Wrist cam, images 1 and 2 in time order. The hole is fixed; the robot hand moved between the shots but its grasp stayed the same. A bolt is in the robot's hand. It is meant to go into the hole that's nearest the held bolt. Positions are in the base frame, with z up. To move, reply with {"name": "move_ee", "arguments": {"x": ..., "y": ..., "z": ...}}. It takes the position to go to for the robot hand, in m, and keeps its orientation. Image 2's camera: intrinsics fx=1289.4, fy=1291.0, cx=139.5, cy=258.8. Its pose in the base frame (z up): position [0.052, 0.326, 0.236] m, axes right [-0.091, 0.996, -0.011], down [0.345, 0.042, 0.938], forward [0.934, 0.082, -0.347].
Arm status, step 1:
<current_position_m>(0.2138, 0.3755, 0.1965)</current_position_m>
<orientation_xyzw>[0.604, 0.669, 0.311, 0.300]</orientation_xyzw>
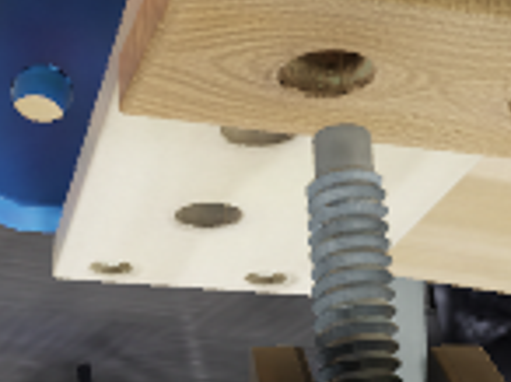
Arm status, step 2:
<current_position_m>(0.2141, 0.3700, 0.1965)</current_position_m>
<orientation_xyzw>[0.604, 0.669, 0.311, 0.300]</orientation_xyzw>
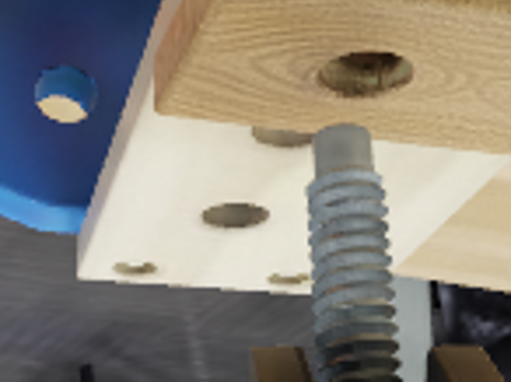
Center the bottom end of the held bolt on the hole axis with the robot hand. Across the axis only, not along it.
{"name": "move_ee", "arguments": {"x": 0.2129, "y": 0.3735, "z": 0.1965}}

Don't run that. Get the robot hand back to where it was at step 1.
{"name": "move_ee", "arguments": {"x": 0.2138, "y": 0.3755, "z": 0.1965}}

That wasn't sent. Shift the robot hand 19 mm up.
{"name": "move_ee", "arguments": {"x": 0.2141, "y": 0.3700, "z": 0.2155}}

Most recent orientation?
[0.604, 0.669, 0.311, 0.300]
